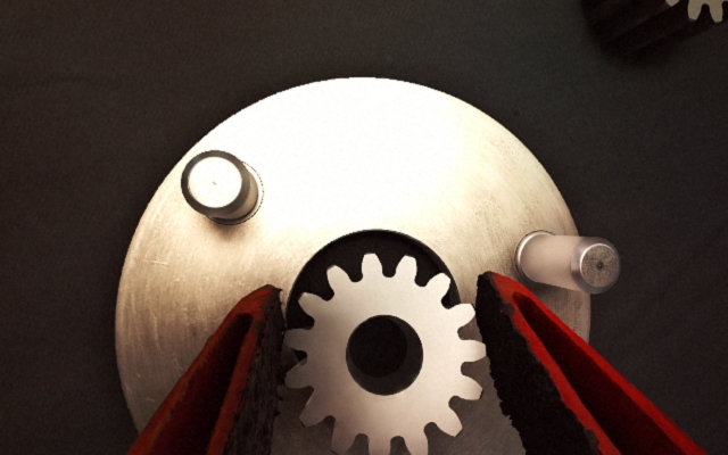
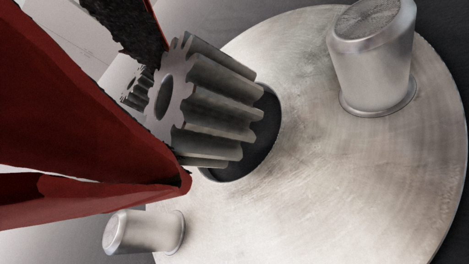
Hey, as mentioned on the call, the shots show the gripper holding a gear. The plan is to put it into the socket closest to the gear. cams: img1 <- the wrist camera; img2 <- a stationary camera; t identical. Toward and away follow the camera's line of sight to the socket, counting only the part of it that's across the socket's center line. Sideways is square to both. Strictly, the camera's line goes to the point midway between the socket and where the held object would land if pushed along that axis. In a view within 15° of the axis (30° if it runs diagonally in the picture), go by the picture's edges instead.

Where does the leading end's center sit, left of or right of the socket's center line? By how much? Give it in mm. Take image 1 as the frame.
left, 1.8 mm
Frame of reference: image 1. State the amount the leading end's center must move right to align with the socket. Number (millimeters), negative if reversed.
+1.8
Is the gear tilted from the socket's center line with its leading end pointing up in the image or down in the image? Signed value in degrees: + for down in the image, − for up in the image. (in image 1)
+12
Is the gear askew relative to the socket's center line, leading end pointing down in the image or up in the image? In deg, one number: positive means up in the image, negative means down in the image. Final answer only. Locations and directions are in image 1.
-12
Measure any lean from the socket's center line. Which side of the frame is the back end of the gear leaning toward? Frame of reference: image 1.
Left
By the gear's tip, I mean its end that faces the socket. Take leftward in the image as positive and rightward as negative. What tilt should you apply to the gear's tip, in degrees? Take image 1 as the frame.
9°
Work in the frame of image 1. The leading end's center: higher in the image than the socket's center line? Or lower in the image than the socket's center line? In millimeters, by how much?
lower, 4.9 mm
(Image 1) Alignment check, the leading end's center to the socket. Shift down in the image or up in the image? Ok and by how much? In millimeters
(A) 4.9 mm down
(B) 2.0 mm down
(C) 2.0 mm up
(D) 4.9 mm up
D
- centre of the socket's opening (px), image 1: (376, 319)
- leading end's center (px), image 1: (378, 346)
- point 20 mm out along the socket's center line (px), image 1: (393, 336)
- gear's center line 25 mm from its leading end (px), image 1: (384, 354)
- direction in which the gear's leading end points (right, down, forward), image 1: [-0.02, 0.20, 0.98]
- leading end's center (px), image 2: (224, 116)
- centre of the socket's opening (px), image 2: (230, 127)
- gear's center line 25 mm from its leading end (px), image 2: (163, 97)
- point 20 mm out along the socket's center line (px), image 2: (199, 106)
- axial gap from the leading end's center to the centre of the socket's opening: 10.3 mm
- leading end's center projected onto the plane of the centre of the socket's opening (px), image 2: (239, 126)
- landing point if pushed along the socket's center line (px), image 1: (370, 336)
